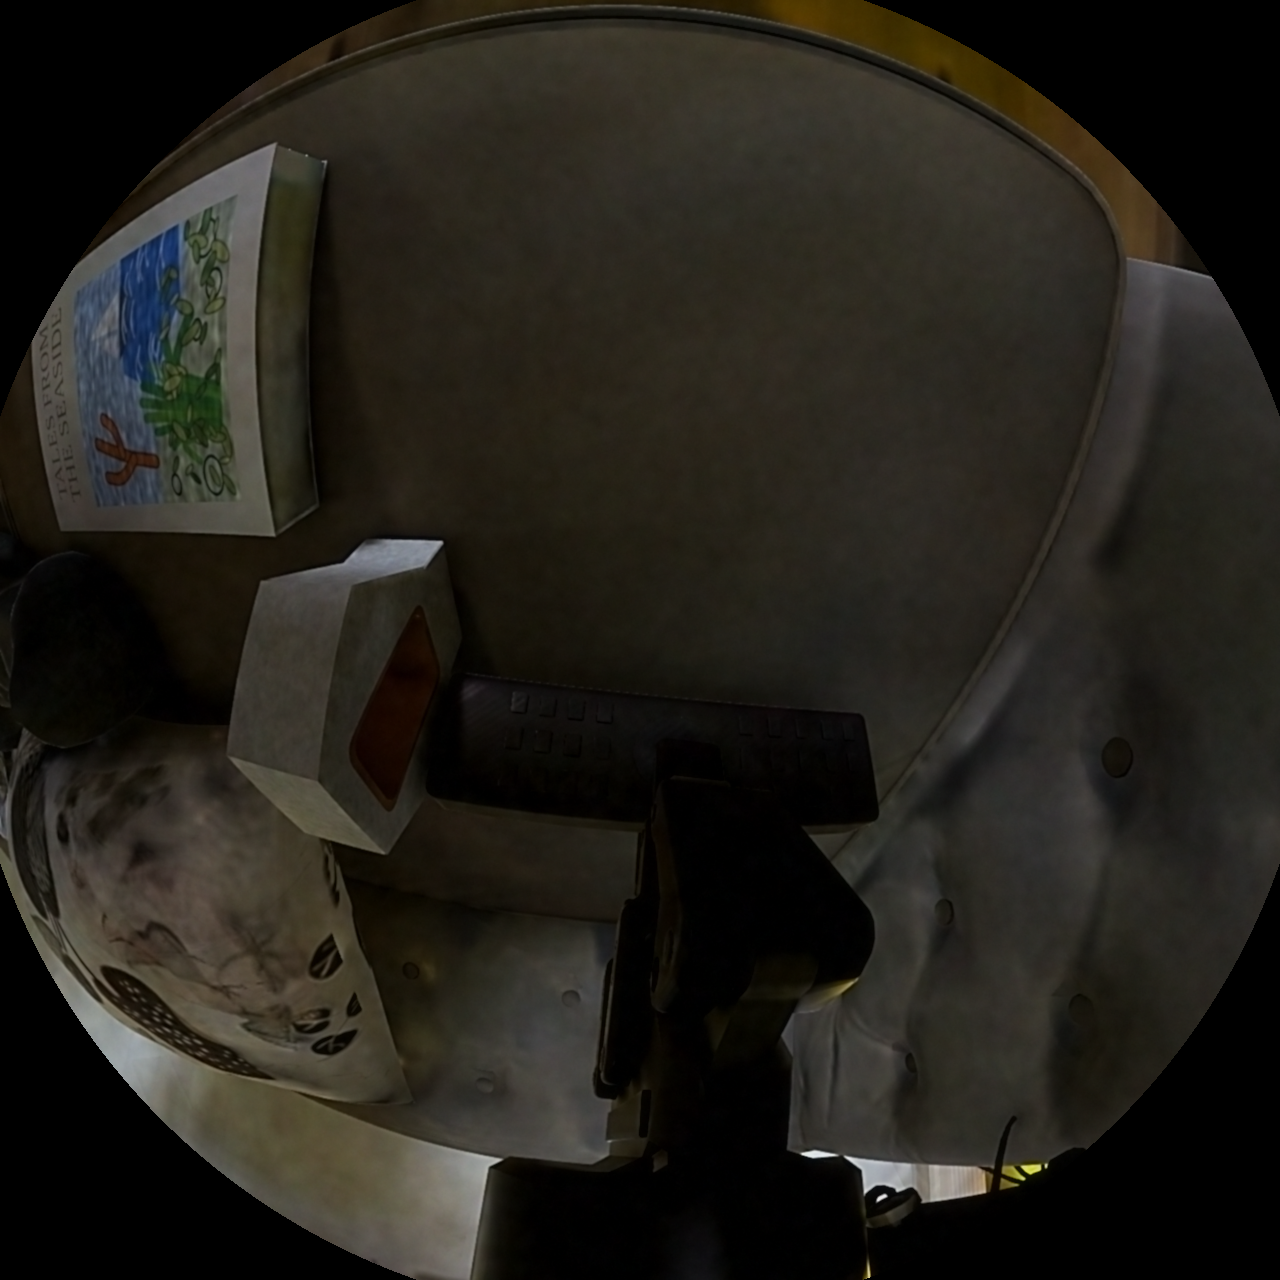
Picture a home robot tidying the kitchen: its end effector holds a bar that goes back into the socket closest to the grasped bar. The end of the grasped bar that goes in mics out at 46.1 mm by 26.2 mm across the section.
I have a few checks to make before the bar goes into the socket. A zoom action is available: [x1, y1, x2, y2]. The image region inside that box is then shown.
[280, 290, 990, 1000]
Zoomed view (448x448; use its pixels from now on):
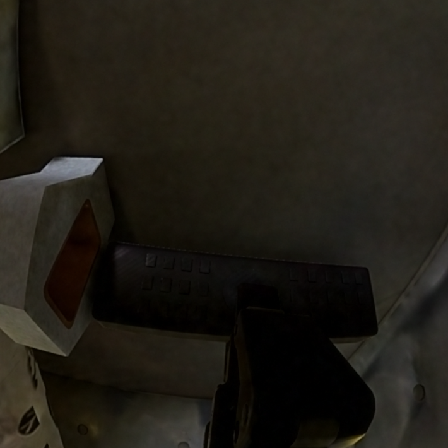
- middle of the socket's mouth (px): (77, 262)
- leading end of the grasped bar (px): (103, 284)
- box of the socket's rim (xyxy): [45, 201, 100, 325]
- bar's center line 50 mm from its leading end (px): (189, 295)
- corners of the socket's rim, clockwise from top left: (87, 201), (100, 243), (70, 325), (45, 289)
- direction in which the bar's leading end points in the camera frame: [-0.99, -0.12, -0.11]
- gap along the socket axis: 2.1 mm
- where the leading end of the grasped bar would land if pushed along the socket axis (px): (99, 283)
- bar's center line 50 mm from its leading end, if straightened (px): (189, 294)
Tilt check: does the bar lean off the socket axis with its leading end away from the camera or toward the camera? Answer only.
toward
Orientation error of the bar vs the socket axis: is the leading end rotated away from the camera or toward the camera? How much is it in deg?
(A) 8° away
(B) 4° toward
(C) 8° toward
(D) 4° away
B
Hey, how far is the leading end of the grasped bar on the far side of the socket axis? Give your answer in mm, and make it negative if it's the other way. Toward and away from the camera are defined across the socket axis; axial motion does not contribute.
33.4
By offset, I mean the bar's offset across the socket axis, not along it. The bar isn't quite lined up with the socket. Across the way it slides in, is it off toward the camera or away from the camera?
away
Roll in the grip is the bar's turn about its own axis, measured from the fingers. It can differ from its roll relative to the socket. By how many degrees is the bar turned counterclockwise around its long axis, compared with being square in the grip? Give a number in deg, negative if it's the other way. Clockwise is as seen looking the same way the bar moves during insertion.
29
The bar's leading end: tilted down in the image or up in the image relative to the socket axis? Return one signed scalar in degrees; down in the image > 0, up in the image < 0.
-1
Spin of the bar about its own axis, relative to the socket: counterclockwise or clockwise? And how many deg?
counterclockwise, 12°
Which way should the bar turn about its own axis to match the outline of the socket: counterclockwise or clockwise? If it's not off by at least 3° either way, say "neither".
clockwise
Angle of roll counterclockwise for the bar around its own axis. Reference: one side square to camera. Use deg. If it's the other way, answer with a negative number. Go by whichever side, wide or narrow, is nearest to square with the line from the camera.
-19
